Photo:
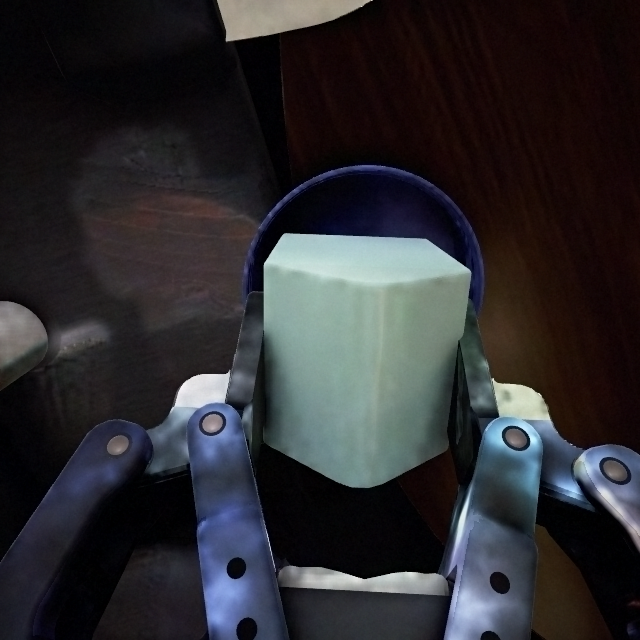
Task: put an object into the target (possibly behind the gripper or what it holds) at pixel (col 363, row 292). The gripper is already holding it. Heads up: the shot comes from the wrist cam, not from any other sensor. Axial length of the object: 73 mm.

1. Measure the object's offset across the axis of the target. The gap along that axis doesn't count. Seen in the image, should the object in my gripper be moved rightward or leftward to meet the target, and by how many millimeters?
Rightward, 5.7 mm
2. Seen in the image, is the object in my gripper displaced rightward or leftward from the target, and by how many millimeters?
Leftward, 5.7 mm
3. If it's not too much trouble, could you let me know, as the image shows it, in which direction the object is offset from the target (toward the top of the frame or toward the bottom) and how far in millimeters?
Toward the bottom of the frame, 2.4 mm
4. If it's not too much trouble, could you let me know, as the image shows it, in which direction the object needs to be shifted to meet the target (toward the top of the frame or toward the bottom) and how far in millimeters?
Toward the top of the frame, 2.4 mm
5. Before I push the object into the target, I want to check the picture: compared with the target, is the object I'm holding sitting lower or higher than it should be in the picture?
lower
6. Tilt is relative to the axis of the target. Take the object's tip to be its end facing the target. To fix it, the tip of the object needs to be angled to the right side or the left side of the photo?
It needs to be angled to the left side.
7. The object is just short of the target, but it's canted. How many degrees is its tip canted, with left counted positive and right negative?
-3°
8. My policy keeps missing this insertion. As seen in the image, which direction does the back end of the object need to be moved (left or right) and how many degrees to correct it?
Right, 3 degrees
